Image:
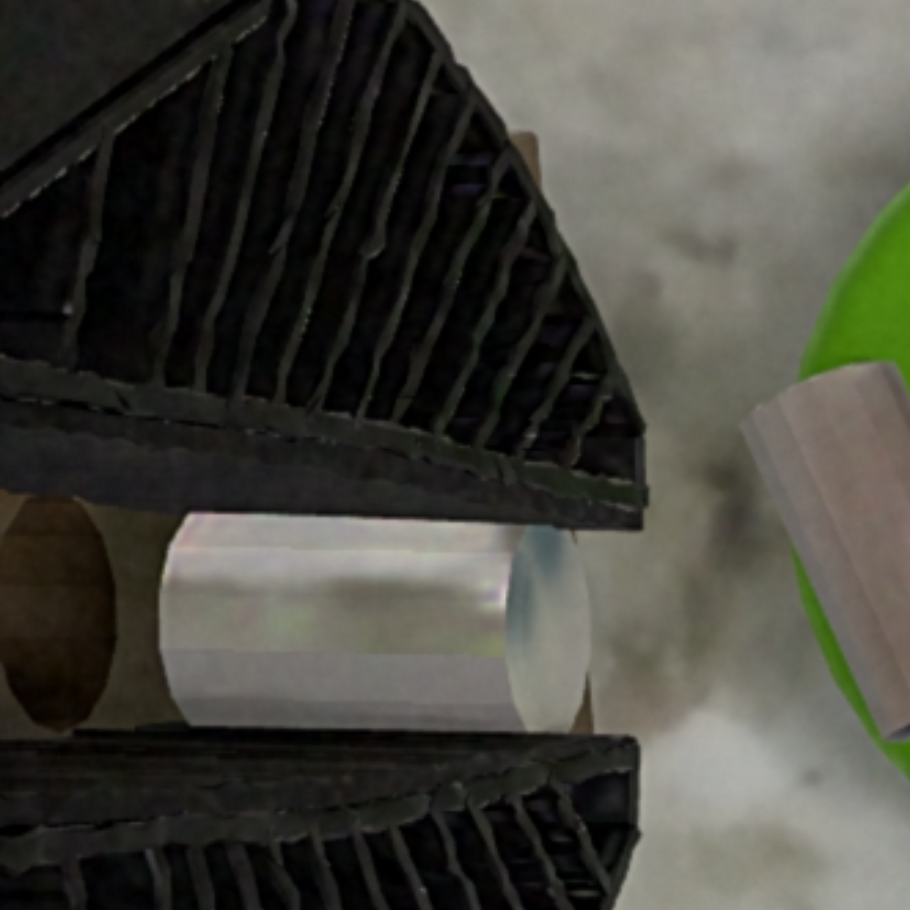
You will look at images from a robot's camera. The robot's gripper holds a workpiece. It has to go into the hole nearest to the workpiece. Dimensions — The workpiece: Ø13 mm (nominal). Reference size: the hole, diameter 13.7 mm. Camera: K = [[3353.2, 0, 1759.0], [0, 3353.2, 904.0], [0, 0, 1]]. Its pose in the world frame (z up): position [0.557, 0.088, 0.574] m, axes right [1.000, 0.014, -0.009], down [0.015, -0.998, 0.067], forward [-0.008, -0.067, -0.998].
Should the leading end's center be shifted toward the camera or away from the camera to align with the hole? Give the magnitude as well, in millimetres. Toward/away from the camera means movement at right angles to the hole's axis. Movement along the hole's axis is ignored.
Away, 2 mm

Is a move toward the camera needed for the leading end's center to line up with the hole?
No

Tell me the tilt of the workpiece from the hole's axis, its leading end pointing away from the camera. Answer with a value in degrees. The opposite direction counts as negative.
0

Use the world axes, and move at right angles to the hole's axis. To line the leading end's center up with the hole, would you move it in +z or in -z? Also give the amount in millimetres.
-z, 2 mm

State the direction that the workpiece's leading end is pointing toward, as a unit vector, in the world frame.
[-1.00, 0.01, 0.00]

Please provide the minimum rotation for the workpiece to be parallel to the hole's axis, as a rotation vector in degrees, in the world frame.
[0, 0, 1]

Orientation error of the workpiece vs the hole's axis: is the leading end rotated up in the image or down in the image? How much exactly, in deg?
Up, 1°

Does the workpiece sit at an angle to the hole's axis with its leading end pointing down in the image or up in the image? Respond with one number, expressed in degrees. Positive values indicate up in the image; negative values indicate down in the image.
1

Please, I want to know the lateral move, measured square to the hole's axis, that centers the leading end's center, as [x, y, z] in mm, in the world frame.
[0.0, 0.5, -2.4]

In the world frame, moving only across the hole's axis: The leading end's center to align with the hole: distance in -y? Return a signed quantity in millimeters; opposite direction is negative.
0
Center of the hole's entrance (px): (57, 611)
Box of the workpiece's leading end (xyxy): [152, 503, 260, 739]
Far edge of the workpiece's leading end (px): (261, 622)
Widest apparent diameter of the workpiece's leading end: 236 px
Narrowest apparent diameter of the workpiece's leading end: 108 px
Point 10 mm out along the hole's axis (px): (235, 613)
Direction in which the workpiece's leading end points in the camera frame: [-1.00, -0.02, 0.01]
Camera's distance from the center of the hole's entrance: 21.1 cm
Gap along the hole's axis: 10 mm
